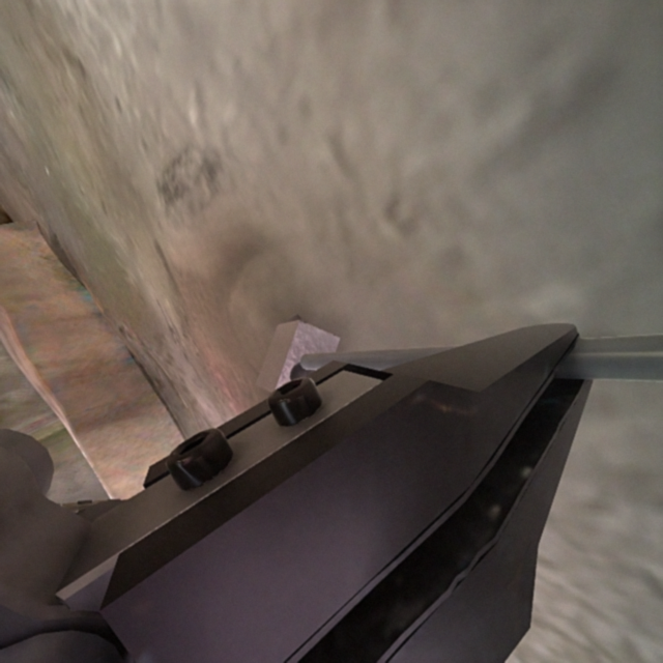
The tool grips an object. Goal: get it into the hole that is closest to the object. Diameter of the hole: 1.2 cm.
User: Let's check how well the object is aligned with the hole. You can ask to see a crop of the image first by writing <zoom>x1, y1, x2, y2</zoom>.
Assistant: <zoom>220, 300, 350, 430</zoom>
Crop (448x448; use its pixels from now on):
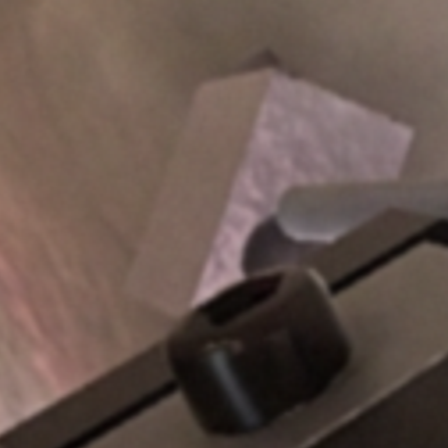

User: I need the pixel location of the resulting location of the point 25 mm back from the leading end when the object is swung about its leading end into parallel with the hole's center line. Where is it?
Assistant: (396, 222)

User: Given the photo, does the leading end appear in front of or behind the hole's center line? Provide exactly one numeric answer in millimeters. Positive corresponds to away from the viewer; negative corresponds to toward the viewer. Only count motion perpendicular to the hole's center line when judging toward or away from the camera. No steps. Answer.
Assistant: -5.9

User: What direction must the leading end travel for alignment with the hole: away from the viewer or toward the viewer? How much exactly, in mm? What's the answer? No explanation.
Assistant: away, 5.9 mm

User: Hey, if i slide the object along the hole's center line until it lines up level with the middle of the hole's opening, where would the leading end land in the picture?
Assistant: (250, 206)

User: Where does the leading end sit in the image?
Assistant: (295, 211)

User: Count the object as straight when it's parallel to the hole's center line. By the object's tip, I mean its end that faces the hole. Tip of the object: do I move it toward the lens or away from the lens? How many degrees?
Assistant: Away from the lens, 6°

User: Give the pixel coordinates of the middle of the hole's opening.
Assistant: (286, 260)

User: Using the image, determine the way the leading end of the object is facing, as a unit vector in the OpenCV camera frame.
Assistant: [-0.54, 0.09, 0.84]

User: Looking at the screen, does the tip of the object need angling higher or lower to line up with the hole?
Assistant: Higher

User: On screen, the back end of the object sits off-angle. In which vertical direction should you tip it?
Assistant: Down
